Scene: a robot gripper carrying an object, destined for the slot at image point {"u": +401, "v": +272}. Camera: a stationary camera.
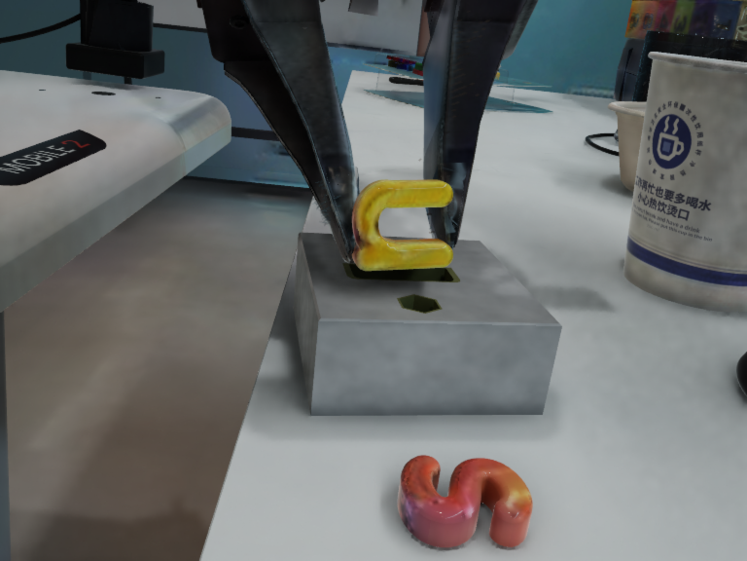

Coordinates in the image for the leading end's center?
(402, 268)
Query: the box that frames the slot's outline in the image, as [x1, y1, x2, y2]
[348, 264, 455, 281]
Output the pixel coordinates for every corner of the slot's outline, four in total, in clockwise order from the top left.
(348, 264), (445, 267), (455, 281), (354, 278)
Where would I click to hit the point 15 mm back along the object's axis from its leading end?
(402, 206)
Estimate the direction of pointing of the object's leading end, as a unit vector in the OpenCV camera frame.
[0.01, 0.97, 0.23]
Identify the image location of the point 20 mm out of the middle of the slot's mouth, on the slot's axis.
(411, 200)
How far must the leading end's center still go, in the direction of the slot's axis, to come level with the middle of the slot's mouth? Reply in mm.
7 mm
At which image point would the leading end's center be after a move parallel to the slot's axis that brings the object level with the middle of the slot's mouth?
(399, 293)
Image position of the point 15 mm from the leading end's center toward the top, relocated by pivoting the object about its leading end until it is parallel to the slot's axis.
(410, 208)
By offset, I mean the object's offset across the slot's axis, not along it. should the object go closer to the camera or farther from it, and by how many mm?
farther from the camera, 15 mm
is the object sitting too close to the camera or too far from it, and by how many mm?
too close to the camera, 15 mm
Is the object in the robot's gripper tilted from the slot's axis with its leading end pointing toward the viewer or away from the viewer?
Toward
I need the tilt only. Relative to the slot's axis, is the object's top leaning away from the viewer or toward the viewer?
Away
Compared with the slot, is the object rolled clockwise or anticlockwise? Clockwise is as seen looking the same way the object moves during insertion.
Clockwise
